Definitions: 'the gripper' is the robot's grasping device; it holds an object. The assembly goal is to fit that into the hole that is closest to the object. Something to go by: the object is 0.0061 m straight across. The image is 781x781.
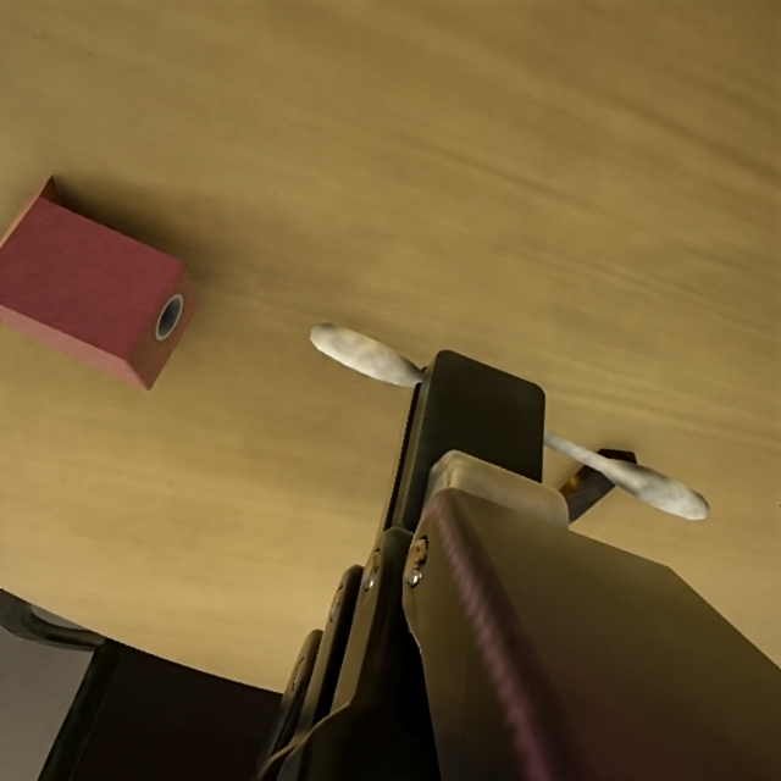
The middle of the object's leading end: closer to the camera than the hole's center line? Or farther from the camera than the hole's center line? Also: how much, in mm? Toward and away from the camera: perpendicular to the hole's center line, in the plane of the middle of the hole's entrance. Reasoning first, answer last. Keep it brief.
Leading end at (311, 330), hole at (169, 317)
Gap along the axis ≈ 25.5 mm
Pushed straight in, it lands at (179, 270)
Its miss has a component of 10.0 px closer to the camera
Scale that way ≈ 2.02 px/mm
Offset = 10.0 / 2.02 = 5.0 mm
So: closer, 5.0 mm

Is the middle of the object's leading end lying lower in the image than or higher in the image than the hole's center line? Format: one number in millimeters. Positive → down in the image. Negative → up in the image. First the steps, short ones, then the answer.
Leading end at (311, 330), hole at (169, 317)
Gap along the axis ≈ 25.5 mm
Pushed straight in, it lands at (179, 270)
Its miss has a component of 46.5 px up in the image
Scale that way ≈ 5.51 px/mm
Offset = 46.5 / 5.51 = 8.4 mm
So: -8.4

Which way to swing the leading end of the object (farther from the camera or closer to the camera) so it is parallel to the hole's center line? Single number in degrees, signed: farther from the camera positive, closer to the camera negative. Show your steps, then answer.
If it were straight, the object would be seen about 82° from end-on
It's seen about 86° from end-on
Its tail end leans 86 - 82 = 4° farther from the camera, so its leading end points closer to the camera
So: 4

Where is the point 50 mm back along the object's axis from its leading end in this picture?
(558, 444)

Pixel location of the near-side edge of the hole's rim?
(162, 314)
